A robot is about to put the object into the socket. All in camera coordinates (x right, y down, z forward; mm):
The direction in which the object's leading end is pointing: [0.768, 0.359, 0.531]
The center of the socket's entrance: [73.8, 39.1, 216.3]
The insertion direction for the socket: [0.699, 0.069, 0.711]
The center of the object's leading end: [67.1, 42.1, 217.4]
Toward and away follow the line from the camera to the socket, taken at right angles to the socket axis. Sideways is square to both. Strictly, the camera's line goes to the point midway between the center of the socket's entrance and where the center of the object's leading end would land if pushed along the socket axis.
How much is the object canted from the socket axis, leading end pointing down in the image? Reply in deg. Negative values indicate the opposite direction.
19
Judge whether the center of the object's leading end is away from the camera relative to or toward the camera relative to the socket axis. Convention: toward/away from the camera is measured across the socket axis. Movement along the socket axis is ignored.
Away
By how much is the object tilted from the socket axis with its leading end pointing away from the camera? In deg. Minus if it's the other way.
-6
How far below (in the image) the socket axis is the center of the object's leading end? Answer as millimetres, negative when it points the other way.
1.8
